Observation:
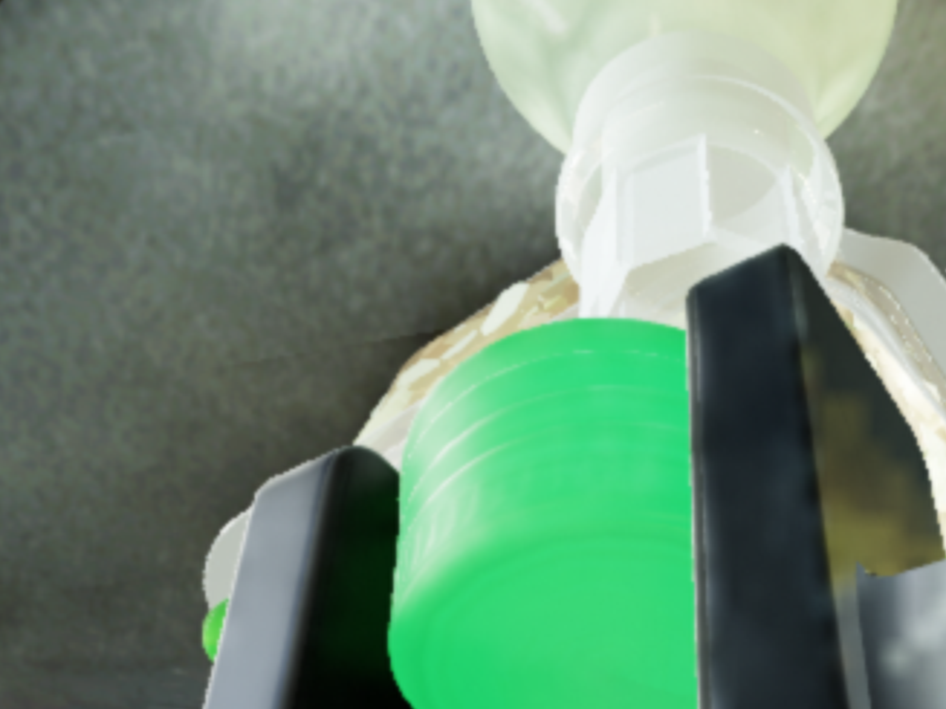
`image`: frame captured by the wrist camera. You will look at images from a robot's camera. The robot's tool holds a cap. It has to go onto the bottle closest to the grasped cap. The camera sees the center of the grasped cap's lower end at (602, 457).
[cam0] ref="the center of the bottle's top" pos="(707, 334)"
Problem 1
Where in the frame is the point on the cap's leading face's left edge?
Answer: (408, 466)
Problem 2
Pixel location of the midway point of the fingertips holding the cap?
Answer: (610, 475)
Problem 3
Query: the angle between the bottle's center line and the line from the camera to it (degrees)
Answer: 36°
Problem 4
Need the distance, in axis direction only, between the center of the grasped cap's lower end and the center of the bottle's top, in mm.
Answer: 22.8 mm
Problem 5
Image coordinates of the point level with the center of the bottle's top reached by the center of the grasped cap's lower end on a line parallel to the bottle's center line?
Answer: (606, 265)
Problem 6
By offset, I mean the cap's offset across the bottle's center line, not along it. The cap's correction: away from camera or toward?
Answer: Away from the camera.
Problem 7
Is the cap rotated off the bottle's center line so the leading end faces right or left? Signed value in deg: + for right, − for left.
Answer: -2
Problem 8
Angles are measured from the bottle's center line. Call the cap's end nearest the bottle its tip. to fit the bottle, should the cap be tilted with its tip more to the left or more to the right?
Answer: right
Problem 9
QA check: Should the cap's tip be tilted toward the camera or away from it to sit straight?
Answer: The tip should be tilted 2° away from the camera.
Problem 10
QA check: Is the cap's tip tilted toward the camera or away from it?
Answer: The tip is tilted 2° toward the camera.
